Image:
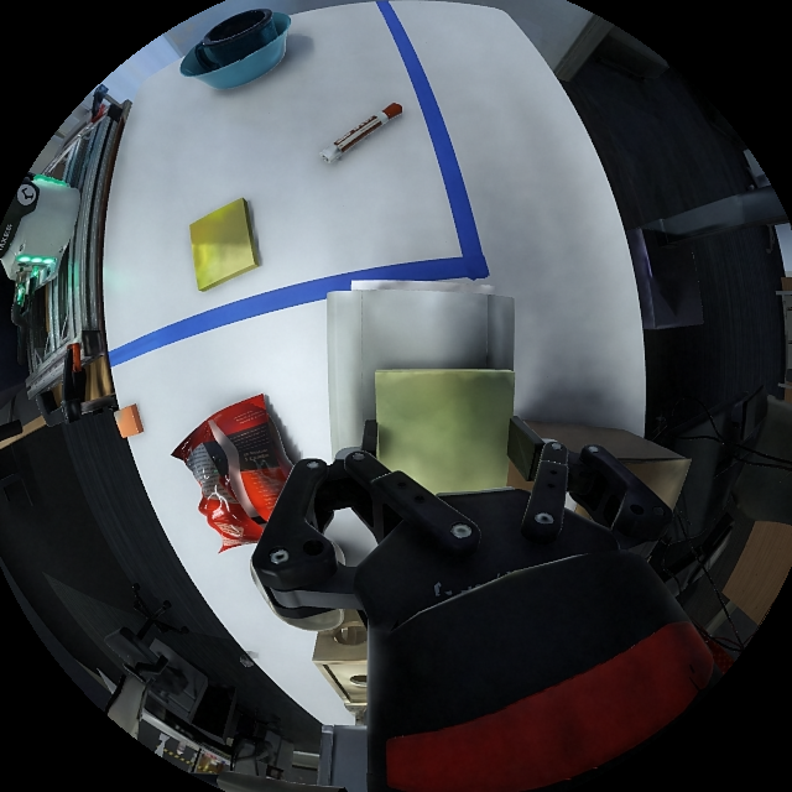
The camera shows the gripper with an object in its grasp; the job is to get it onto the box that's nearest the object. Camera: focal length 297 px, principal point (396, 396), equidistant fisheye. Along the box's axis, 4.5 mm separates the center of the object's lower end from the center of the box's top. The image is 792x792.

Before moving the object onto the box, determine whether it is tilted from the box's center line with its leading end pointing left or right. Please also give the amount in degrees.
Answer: right, 1 degree

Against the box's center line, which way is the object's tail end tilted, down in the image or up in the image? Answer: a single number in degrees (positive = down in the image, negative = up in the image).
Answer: 0

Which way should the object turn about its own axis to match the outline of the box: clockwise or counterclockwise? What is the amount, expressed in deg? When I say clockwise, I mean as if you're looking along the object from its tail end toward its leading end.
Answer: clockwise, 1 degree

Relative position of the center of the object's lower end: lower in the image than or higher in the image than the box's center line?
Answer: lower

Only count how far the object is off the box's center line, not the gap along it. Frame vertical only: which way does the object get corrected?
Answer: Toward the top
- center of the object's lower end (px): (444, 435)
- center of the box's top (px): (424, 385)
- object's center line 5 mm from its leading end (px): (446, 437)
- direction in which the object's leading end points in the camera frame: [-0.03, -0.17, 0.98]
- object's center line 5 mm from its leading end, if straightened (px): (446, 437)
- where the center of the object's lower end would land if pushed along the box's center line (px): (443, 432)
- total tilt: 1 degree
